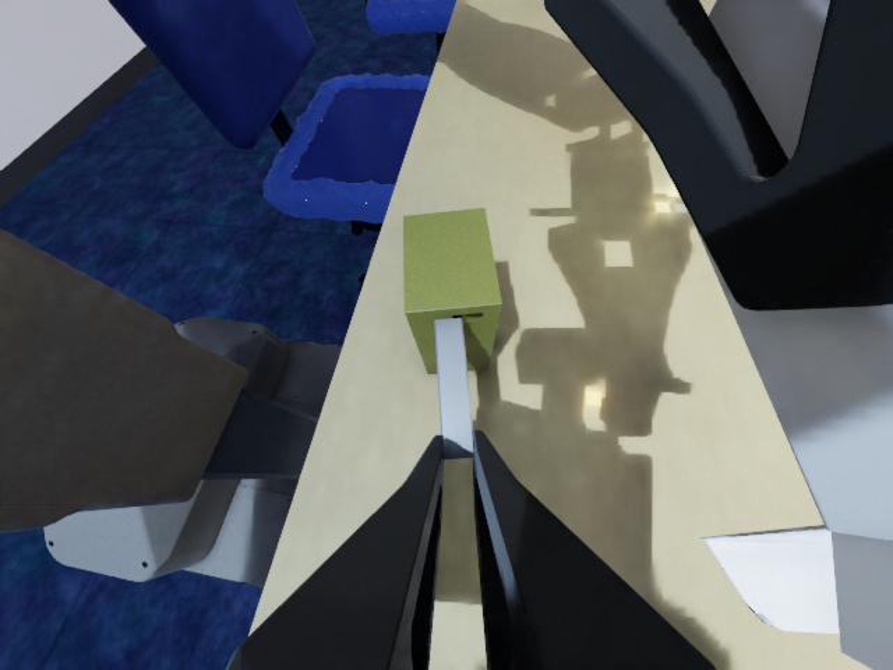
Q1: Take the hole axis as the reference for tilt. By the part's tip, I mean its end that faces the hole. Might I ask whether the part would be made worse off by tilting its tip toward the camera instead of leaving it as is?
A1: Yes
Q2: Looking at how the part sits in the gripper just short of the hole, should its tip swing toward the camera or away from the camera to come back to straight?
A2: Its tip should swing 3° away from the camera.
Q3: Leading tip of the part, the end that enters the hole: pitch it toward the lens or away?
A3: Away
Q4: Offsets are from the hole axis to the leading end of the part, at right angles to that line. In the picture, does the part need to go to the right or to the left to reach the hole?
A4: It needs to go to the right.
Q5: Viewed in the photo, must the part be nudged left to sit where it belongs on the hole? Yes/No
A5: No
